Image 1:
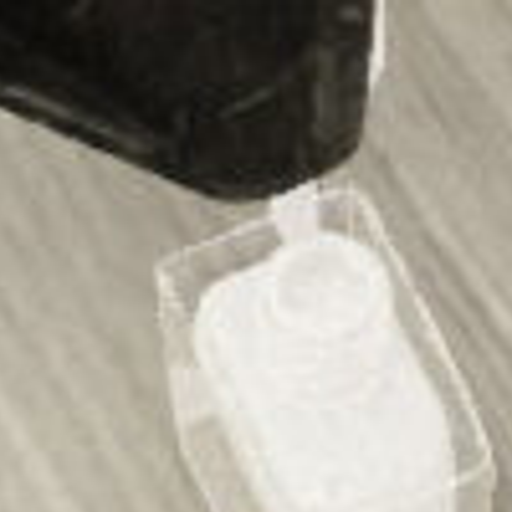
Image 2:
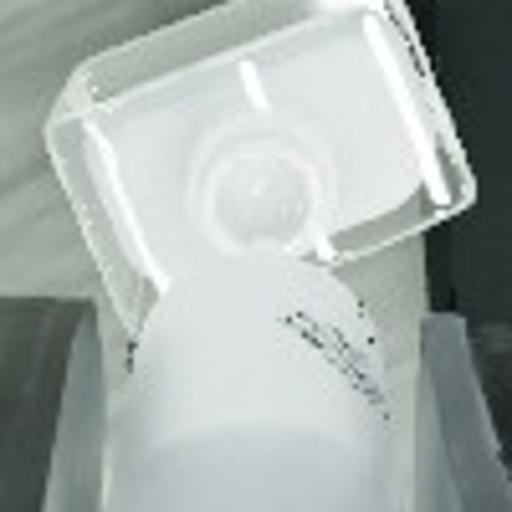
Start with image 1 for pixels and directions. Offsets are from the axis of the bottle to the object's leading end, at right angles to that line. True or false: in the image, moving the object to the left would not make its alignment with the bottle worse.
False
